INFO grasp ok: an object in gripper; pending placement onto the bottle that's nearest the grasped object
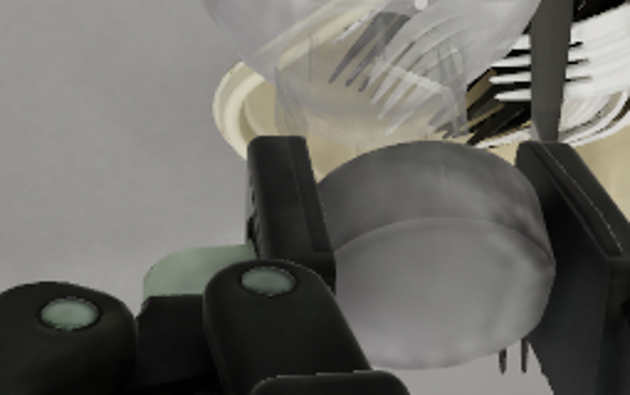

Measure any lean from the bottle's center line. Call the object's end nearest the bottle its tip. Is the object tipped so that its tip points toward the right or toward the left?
Its tip points toward the left.
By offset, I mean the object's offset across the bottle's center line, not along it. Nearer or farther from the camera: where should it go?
nearer
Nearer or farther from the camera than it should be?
farther
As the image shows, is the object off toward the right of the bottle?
Yes
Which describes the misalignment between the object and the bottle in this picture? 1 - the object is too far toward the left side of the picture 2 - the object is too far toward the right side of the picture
2
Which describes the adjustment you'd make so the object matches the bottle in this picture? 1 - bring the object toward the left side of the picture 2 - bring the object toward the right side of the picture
1
